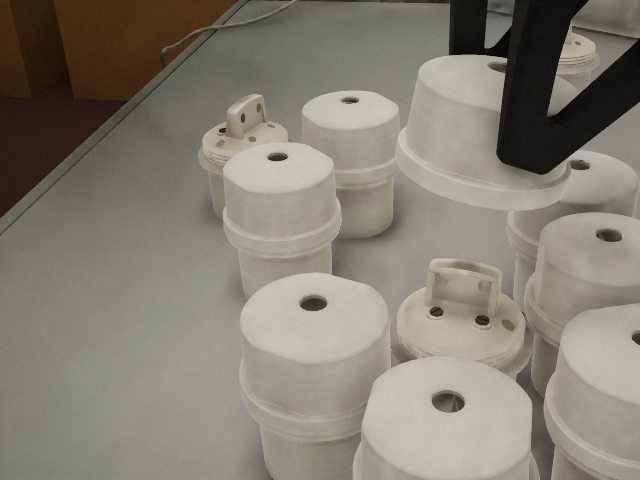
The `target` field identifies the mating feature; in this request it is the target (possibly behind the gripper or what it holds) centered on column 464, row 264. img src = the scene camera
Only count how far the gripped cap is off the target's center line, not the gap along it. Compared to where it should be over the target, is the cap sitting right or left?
right
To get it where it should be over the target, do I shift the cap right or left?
left
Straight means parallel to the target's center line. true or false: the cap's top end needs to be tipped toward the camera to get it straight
true
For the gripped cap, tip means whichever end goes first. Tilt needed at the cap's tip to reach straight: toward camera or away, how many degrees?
Away, 3°
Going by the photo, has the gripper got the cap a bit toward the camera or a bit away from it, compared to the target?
A bit toward the camera, 8.9 mm.
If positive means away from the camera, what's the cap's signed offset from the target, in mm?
-8.9 mm
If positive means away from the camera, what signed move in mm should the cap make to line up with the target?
+8.9 mm
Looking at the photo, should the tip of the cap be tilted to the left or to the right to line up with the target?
To the right.
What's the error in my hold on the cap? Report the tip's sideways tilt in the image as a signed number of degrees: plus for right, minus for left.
-9°
